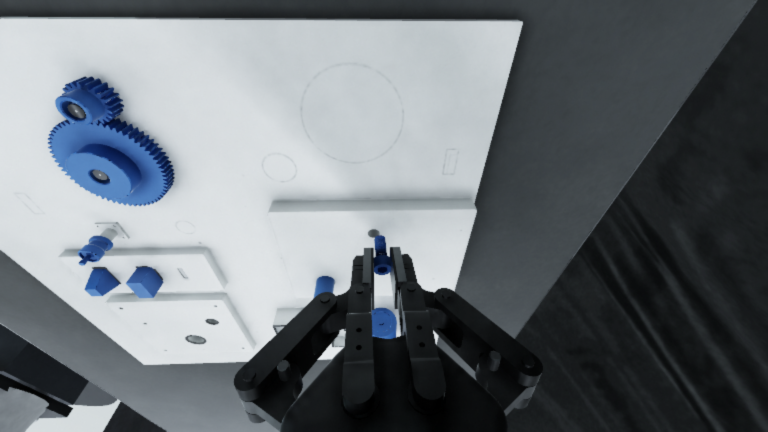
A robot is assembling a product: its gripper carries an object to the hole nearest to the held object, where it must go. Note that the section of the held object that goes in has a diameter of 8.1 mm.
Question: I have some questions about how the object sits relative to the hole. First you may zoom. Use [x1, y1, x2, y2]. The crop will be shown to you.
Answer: [330, 190, 430, 290]
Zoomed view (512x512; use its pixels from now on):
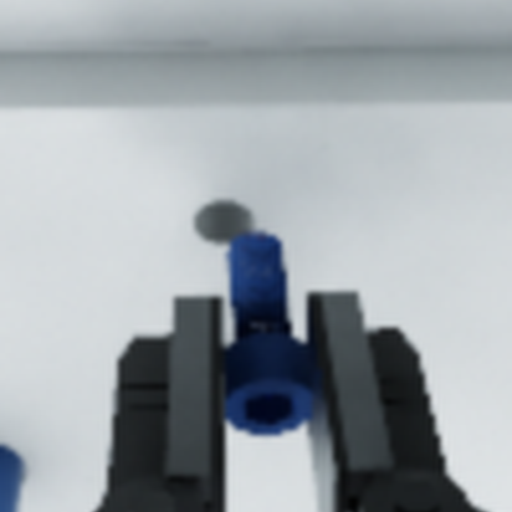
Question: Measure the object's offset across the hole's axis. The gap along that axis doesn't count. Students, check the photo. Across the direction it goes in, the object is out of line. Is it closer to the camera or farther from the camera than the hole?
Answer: Closer
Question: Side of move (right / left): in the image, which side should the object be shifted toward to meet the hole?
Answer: Left
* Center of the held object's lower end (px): (254, 248)
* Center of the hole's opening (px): (224, 223)
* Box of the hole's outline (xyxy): [194, 201, 253, 244]
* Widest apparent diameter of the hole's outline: 60 px
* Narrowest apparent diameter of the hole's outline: 43 px
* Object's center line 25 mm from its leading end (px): (268, 389)
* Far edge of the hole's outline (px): (224, 244)
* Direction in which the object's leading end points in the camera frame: [-0.08, -0.69, 0.72]
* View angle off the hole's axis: 45 deg
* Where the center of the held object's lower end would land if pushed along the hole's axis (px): (253, 211)
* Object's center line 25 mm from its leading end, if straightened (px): (258, 383)
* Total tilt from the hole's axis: 4 deg
